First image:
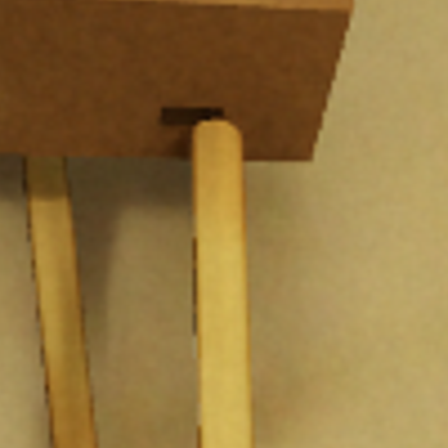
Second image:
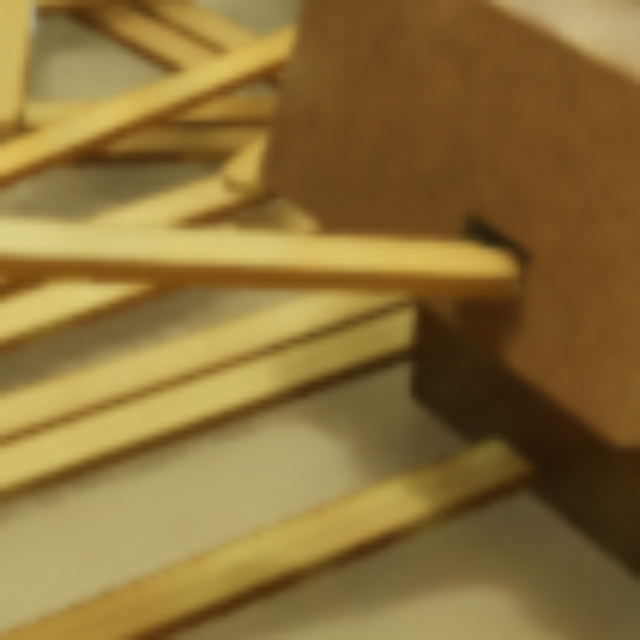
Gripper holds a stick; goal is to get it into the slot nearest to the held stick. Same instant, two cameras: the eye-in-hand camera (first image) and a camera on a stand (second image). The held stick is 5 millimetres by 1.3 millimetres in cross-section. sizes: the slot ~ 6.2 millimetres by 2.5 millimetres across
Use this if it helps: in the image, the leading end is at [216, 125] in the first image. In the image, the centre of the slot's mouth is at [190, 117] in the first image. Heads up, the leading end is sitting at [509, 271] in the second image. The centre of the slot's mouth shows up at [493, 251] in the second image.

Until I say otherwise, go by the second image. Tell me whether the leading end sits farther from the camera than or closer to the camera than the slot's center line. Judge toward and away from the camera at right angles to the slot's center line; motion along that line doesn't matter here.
closer

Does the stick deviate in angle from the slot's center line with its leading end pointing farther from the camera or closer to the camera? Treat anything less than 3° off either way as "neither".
closer

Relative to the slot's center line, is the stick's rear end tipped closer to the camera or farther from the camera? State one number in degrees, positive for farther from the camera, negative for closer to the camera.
+6

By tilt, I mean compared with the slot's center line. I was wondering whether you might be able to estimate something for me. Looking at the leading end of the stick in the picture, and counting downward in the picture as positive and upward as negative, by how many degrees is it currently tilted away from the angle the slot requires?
+2°

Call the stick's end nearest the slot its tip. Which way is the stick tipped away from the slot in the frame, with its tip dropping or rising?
dropping

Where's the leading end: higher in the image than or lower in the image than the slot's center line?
lower
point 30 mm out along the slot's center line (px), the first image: [233, 374]
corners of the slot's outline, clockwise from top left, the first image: [160, 106], [223, 108], [219, 128], [157, 125]
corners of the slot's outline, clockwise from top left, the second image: [468, 211], [532, 254], [520, 293], [456, 249]
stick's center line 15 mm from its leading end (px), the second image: [288, 261]
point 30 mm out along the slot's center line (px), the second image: [57, 247]
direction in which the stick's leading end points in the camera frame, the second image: [0.87, 0.04, 0.49]
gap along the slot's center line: 0.8 mm
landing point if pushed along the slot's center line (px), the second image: [519, 271]
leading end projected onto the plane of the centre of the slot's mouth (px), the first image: [215, 119]
